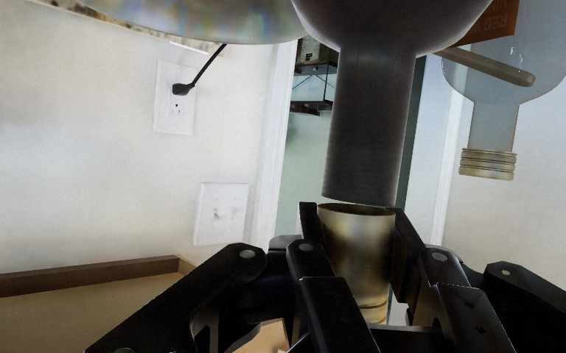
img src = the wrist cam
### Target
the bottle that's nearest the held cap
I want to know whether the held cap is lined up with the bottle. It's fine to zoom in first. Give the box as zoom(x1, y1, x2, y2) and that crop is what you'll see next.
zoom(290, 170, 430, 310)
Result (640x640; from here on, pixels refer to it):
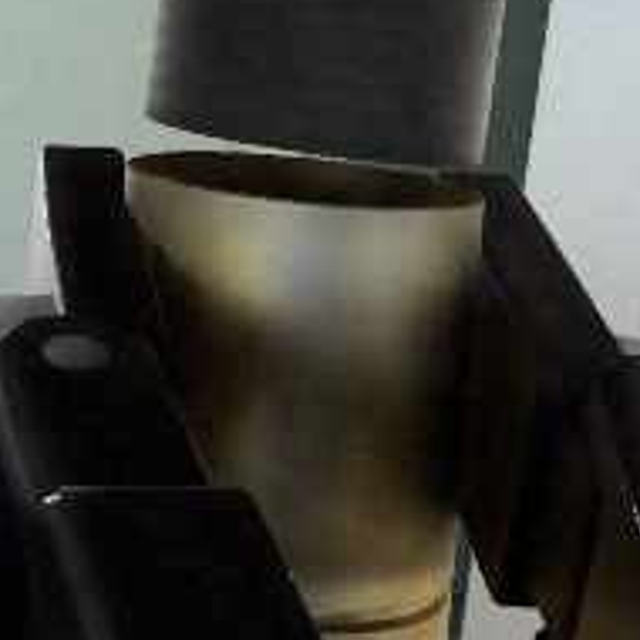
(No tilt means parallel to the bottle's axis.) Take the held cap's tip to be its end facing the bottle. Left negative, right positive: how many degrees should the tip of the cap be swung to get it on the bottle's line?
2°
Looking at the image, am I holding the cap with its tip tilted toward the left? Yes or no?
Yes
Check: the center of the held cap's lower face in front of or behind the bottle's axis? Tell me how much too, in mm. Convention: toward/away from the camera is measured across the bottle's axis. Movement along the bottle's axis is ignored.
Hard to tell from this view: somewhere between 8.0 mm in front and 5.0 mm behind. A closer look or another angle would help.
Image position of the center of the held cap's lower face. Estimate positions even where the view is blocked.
(302, 176)
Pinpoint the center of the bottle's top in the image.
(310, 135)
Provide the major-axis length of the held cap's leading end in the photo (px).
359
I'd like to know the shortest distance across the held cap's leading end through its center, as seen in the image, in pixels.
45
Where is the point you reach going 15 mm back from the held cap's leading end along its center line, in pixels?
(286, 348)
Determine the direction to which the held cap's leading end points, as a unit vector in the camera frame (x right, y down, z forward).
[0.08, -0.99, -0.06]
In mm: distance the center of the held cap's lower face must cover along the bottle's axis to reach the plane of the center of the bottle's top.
3.3 mm
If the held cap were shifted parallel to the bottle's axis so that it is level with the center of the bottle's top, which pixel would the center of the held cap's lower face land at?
(308, 138)
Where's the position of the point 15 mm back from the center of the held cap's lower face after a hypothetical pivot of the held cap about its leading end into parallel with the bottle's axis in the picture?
(279, 348)
